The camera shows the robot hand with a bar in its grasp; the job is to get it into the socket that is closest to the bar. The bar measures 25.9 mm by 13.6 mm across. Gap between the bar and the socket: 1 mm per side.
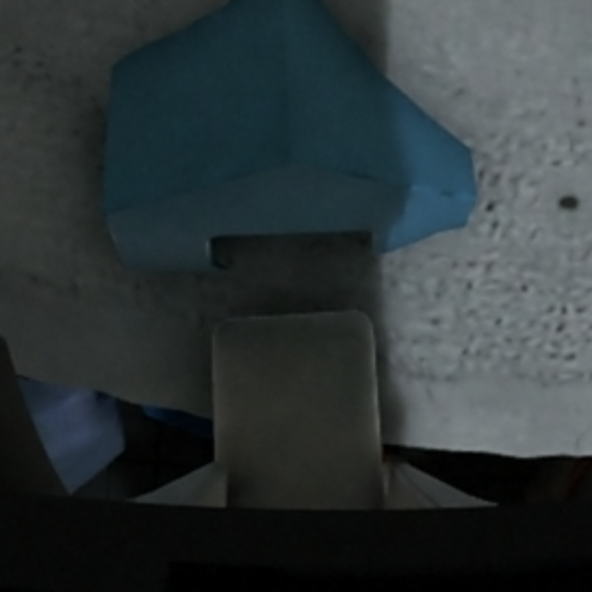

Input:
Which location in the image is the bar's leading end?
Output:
(294, 322)

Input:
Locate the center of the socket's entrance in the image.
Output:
(290, 251)

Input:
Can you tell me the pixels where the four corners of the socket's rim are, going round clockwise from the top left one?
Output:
(203, 235), (377, 229), (370, 263), (210, 269)

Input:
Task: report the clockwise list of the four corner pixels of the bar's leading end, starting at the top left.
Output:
(213, 316), (366, 304), (370, 326), (227, 337)

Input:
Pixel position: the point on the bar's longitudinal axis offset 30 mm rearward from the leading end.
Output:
(301, 499)

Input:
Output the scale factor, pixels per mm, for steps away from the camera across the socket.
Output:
2.2

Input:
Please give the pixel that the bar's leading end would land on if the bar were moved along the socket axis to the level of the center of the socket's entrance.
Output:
(291, 258)

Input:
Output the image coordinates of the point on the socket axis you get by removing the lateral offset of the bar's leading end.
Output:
(293, 316)

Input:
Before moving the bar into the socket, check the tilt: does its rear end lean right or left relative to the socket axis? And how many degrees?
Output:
0°

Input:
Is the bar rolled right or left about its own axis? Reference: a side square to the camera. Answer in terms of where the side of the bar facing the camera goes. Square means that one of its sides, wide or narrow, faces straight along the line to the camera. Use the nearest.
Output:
Left

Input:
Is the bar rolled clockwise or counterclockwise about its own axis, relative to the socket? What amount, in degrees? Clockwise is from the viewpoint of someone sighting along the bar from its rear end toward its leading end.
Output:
Counterclockwise, 7°

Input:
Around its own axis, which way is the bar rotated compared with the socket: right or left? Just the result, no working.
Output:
Left

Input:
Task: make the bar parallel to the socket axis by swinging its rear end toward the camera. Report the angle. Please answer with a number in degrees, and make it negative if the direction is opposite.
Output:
0

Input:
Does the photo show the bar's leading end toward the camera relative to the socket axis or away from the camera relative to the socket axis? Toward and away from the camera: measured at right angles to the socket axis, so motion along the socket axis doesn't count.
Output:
Away

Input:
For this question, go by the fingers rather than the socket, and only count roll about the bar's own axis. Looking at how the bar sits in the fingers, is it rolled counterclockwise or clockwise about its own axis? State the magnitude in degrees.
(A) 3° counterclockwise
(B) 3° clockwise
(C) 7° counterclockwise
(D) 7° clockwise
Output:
C
